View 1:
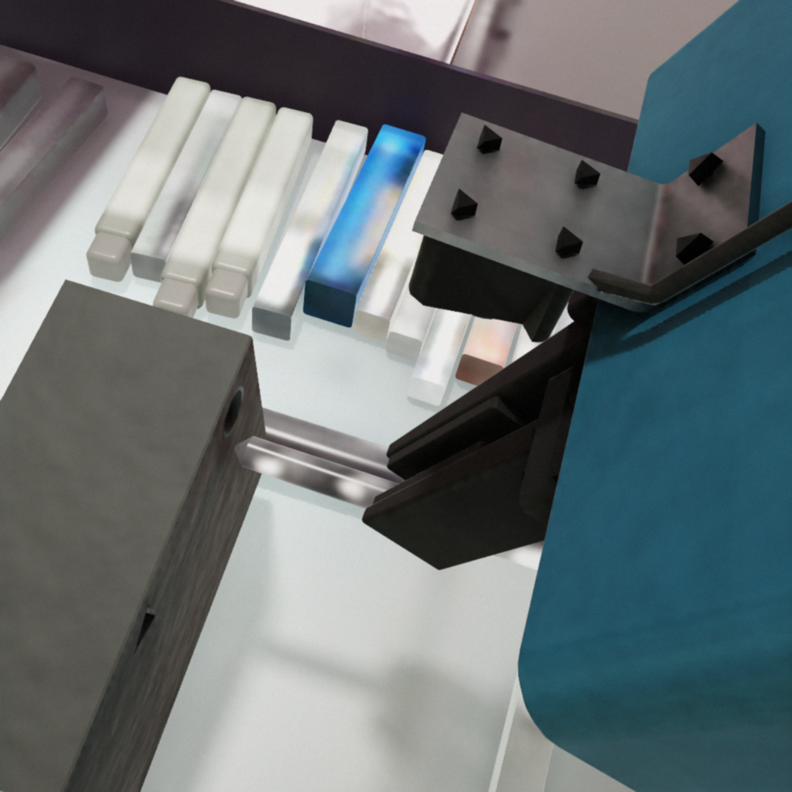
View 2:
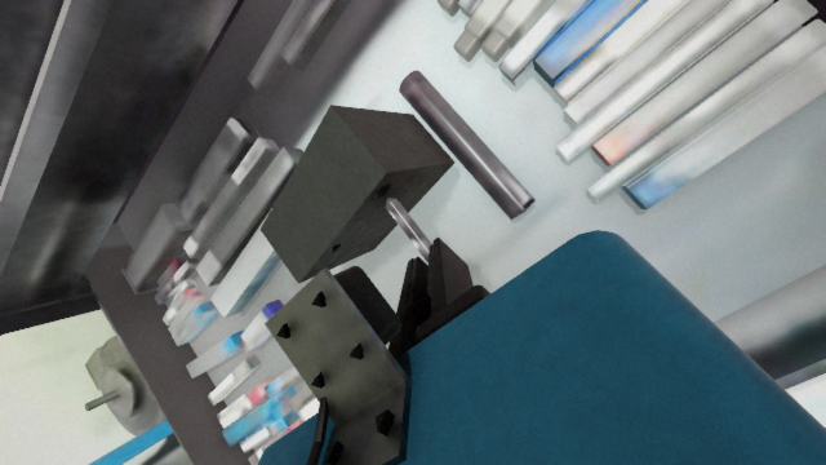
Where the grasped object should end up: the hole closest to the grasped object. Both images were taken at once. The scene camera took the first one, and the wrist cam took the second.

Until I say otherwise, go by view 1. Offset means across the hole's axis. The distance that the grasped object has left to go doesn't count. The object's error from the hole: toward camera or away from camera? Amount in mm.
Away from camera, 5.8 mm.
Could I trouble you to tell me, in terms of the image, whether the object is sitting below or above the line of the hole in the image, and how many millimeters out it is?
Below, 7.8 mm
